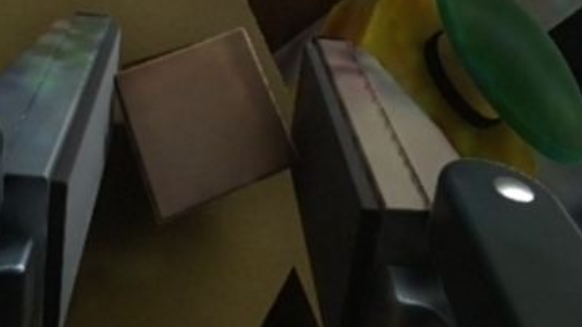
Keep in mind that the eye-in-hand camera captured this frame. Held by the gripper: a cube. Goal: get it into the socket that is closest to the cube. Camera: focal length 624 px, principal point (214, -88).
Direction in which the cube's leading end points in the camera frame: [-0.09, 0.45, 0.89]
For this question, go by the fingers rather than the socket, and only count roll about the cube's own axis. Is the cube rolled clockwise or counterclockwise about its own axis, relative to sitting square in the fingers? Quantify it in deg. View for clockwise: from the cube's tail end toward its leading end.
26.1° counterclockwise
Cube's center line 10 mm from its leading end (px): (199, 128)
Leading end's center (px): (195, 137)
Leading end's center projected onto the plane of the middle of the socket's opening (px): (188, 143)
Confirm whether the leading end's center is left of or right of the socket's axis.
Left
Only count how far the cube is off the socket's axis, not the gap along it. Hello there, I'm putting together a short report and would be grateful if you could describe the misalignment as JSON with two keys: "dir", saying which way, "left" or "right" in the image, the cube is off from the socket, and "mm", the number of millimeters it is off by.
{"dir": "left", "mm": 1.5}
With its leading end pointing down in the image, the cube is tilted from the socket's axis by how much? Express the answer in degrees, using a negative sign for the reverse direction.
-7.9
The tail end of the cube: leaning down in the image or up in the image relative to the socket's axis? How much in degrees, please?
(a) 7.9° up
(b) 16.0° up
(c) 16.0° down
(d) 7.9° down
d
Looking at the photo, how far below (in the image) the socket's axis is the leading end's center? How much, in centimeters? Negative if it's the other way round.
0.63
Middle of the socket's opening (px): (198, 105)
